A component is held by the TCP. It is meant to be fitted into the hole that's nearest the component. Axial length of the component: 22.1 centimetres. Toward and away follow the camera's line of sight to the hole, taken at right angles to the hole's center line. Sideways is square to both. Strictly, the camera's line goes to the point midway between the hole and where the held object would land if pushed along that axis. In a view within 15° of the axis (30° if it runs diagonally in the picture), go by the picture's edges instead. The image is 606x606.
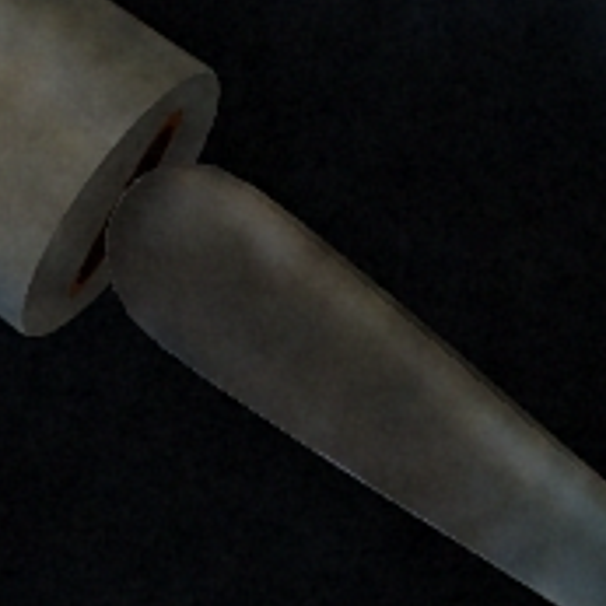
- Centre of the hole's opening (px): (124, 205)
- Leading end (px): (118, 201)
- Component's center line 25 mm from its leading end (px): (304, 340)
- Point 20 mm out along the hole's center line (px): (268, 311)
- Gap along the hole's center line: 0.5 mm
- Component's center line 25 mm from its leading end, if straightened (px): (305, 339)
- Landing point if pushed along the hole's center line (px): (115, 198)
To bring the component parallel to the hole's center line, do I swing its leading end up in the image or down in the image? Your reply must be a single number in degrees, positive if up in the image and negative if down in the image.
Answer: 0
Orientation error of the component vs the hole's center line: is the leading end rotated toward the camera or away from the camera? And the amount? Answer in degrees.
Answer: 1 degree away
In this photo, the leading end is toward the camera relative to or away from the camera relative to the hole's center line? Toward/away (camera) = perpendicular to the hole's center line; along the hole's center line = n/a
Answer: Toward
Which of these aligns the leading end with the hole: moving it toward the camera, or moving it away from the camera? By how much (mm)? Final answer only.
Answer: 5.2 mm away
